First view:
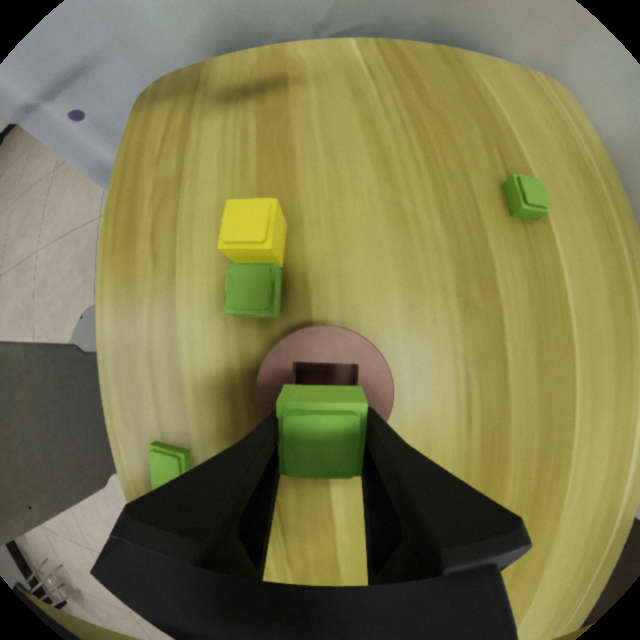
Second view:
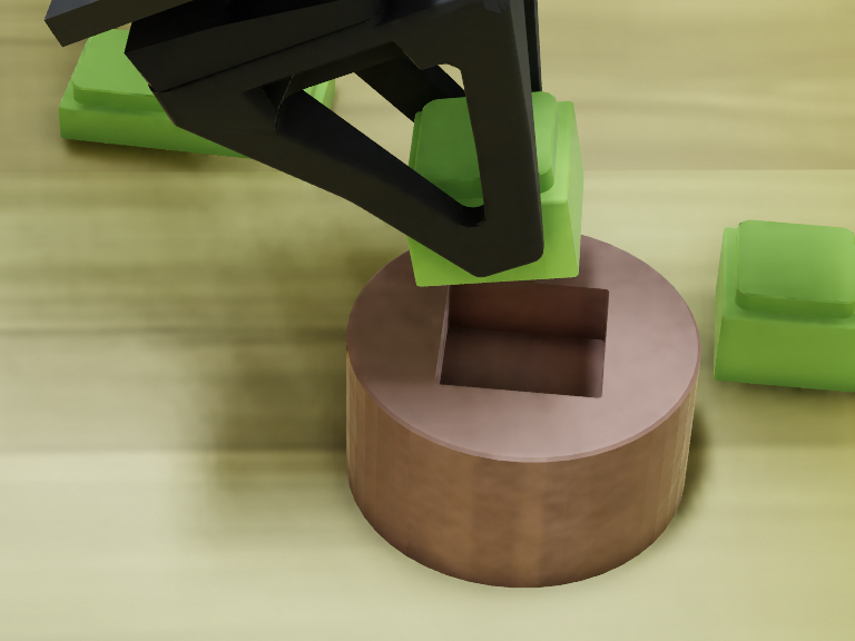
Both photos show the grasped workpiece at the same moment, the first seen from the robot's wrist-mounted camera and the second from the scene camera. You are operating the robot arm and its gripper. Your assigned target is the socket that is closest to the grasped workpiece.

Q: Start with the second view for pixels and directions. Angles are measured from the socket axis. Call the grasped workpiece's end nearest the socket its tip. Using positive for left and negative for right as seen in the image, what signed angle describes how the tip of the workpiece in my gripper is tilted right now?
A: -10°
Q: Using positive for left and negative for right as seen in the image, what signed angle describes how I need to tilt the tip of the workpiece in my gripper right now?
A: 10°
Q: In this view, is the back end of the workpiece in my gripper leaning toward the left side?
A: Yes
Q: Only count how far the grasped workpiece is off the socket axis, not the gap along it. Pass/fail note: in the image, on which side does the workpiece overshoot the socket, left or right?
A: Left
